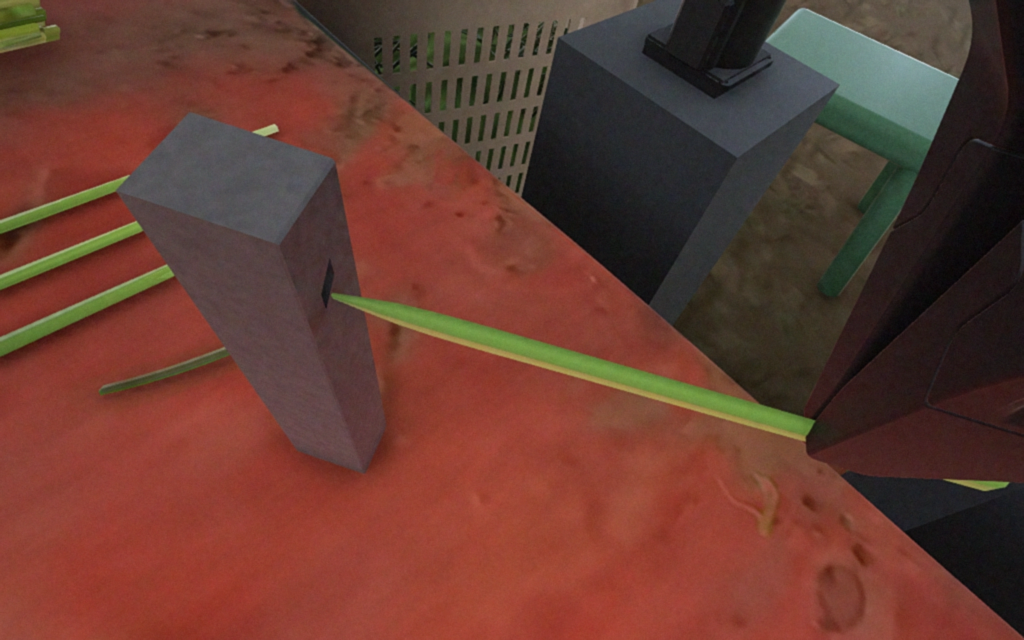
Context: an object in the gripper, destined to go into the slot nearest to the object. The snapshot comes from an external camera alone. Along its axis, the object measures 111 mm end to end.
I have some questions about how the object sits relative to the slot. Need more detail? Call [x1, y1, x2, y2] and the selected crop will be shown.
[240, 140, 480, 380]
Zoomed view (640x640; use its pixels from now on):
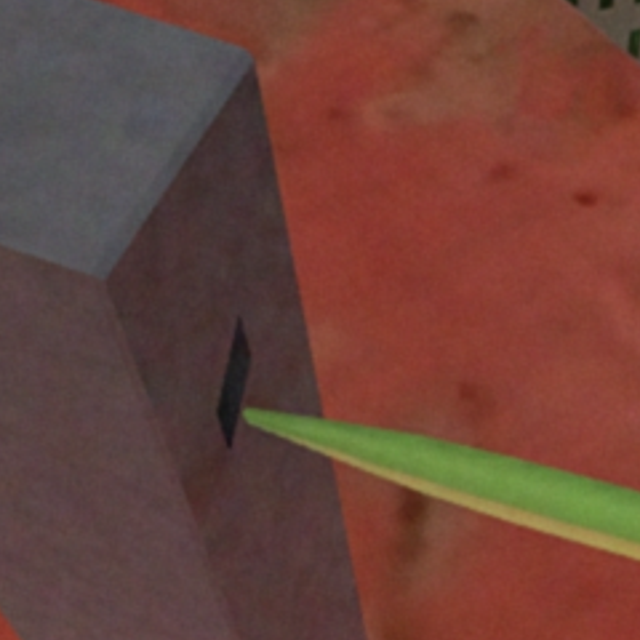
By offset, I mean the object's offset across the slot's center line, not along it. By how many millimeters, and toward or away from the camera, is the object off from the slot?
1.8 mm away from the camera.
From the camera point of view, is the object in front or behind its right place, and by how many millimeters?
Behind, 1.8 mm
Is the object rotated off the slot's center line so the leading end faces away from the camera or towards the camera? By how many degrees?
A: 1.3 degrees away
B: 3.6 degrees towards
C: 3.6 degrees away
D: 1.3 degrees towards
C
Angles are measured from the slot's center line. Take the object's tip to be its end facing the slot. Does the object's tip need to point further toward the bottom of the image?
No
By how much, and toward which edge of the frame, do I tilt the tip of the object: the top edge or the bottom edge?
2.5° toward the top edge
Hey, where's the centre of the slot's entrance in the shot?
(234, 385)
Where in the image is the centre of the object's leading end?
(242, 413)
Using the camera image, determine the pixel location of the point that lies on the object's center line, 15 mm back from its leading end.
(460, 475)
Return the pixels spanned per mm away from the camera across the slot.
5.8
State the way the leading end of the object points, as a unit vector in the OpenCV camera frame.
[-0.96, -0.27, 0.10]
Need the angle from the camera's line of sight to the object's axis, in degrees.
66.4
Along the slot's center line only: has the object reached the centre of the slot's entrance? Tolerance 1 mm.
yes
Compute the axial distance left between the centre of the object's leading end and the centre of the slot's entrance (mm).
0.4
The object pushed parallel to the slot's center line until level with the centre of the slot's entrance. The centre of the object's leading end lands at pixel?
(235, 411)
